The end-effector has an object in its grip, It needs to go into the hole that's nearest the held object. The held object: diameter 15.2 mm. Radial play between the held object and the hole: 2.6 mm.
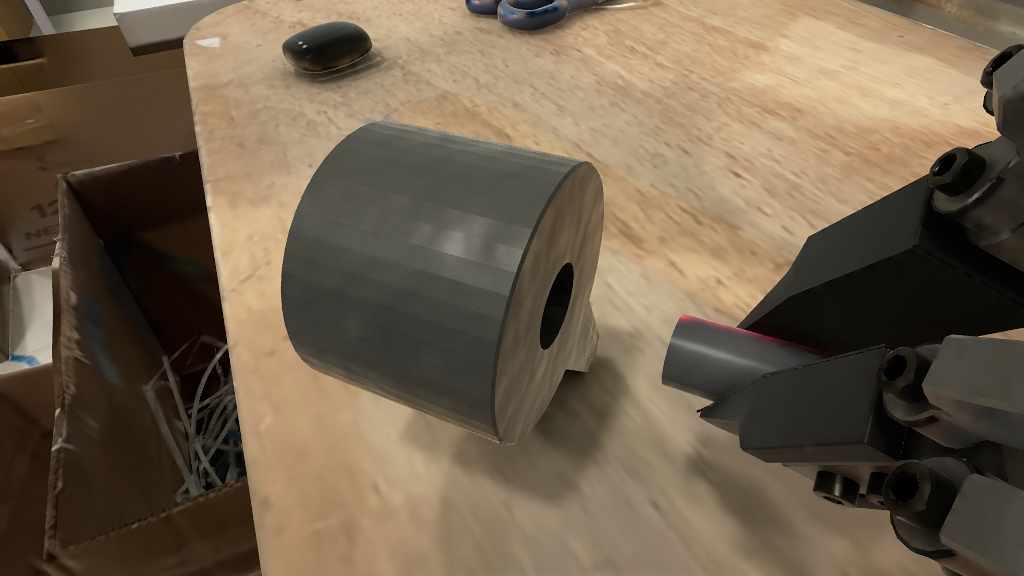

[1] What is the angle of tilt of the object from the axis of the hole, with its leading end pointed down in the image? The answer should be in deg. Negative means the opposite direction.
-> +0.1

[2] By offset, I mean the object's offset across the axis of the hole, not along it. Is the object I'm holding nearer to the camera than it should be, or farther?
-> It's nearer than it should be.

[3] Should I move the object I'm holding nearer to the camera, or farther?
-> I should move it farther.

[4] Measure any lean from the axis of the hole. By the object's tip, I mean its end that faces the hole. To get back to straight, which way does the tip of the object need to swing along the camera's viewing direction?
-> Toward the camera

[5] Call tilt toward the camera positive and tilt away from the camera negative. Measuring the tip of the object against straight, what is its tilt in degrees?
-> -6.0°
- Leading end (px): (674, 349)
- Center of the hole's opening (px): (557, 306)
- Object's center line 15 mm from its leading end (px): (749, 372)
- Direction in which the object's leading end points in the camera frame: [-0.87, -0.25, 0.42]
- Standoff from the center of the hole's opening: 27.0 mm
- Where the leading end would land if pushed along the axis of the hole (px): (551, 312)
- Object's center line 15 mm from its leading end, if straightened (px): (749, 372)
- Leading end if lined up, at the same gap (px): (677, 342)
